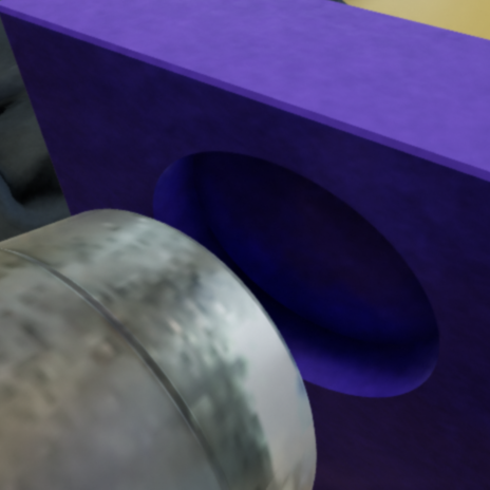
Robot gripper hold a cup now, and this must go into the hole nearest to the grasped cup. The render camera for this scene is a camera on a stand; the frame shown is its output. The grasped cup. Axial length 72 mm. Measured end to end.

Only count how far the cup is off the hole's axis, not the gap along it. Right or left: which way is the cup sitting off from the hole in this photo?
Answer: left

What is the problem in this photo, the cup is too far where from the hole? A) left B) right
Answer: A

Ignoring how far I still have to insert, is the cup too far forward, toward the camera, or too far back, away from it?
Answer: It's too far forward.

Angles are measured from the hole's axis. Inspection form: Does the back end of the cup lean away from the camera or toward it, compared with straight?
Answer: The back end leans 16° toward the camera.

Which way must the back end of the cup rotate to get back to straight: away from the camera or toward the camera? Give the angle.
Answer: Away from the camera, 16°

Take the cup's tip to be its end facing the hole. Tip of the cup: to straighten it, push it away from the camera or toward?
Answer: Toward

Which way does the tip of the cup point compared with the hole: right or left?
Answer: Right

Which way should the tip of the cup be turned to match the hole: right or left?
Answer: Left

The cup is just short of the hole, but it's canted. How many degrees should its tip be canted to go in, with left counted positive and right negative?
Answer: +9°
